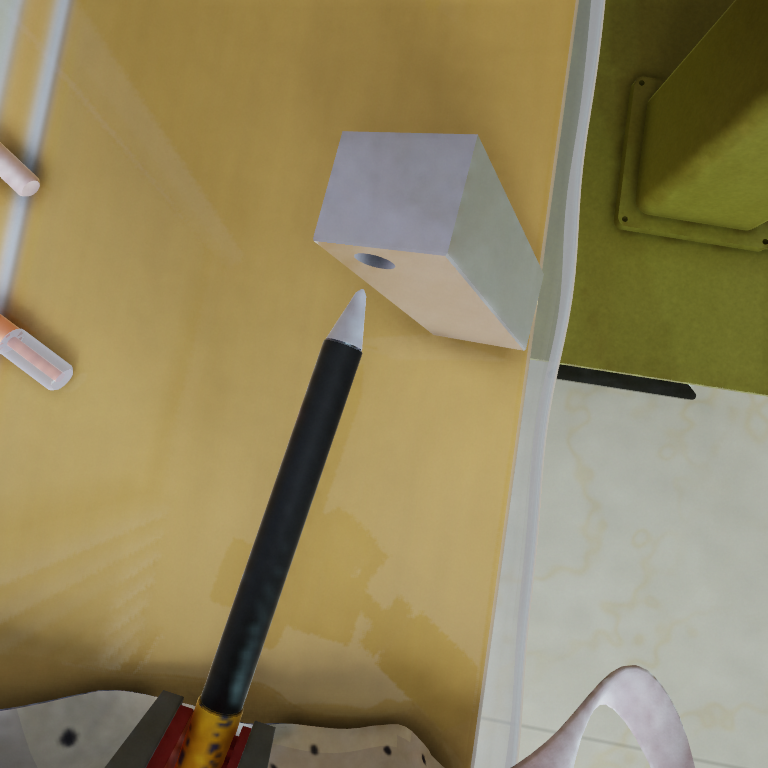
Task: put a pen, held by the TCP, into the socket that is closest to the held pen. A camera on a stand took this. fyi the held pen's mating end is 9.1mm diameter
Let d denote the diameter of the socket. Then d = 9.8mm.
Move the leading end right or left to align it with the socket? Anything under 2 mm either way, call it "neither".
neither
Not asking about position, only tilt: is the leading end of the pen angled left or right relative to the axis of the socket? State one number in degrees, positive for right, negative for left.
4
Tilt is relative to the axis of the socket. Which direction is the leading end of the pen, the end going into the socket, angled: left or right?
right
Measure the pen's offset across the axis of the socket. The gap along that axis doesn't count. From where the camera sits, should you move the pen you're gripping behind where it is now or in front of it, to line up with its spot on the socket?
Behind
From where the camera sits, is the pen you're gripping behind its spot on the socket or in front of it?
In front
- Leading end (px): [362, 289]
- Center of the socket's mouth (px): [374, 261]
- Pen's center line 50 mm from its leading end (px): [290, 502]
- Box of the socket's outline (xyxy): [354, 253, 395, 269]
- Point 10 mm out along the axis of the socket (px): [363, 302]
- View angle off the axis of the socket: 75°
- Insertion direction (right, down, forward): [0.25, -0.96, 0.08]
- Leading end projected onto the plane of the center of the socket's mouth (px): [371, 256]
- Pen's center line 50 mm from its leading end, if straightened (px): [304, 506]
